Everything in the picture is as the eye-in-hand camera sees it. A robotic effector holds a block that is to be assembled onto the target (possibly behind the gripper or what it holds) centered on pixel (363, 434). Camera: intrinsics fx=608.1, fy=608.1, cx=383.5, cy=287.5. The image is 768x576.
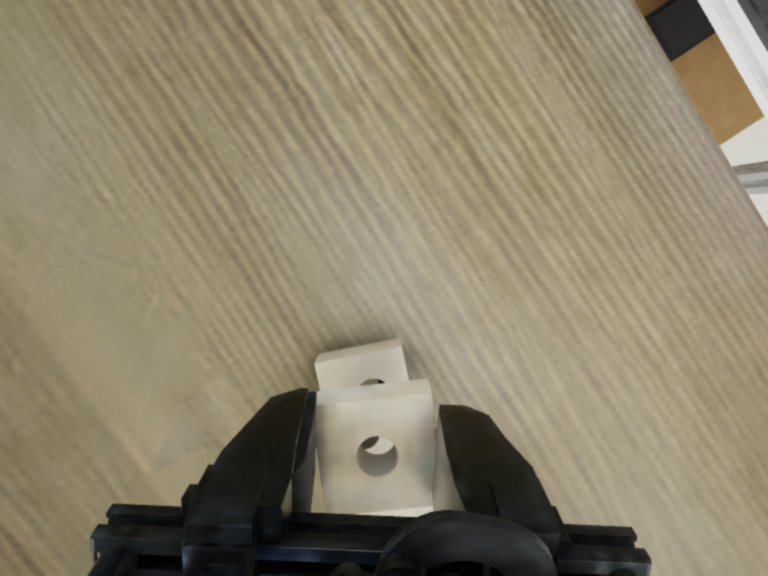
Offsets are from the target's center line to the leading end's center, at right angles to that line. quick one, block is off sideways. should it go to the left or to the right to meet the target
to the left
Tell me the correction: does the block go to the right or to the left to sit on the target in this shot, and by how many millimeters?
To the left, 4.1 millimeters
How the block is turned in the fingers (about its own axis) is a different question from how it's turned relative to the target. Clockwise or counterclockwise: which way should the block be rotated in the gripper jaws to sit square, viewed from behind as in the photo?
Clockwise
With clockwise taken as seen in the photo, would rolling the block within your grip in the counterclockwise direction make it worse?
Yes
